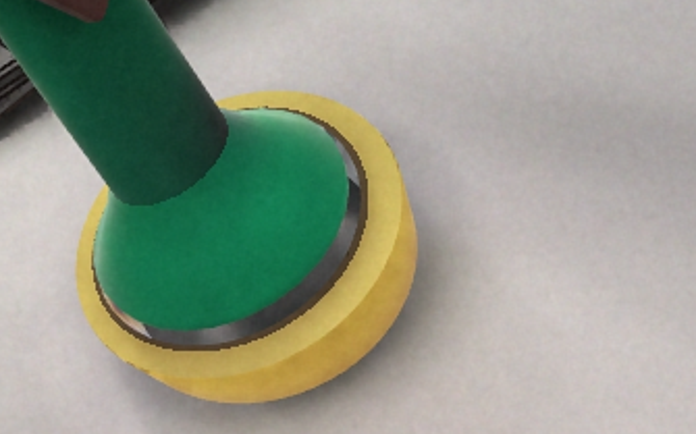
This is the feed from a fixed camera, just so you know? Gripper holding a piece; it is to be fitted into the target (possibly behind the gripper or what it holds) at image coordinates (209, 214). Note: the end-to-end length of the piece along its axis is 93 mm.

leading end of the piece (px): (207, 212)
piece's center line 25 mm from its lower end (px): (162, 151)
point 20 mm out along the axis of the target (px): (175, 171)
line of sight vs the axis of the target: 44.4°
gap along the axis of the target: 5.7 mm
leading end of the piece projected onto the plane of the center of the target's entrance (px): (216, 224)
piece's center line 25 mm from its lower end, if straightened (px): (160, 154)
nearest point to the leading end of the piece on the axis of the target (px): (200, 203)

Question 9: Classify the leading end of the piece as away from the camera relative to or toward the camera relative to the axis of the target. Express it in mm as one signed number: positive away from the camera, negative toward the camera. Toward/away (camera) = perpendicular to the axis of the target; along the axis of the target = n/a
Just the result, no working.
-4.6

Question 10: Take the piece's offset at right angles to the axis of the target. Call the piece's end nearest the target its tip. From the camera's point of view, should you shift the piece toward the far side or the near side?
The far side

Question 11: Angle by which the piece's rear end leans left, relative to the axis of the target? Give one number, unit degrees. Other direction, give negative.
-1.9

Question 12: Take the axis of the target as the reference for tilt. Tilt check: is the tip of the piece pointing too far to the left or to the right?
left

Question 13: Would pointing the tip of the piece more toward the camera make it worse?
Yes

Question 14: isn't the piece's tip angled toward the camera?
yes
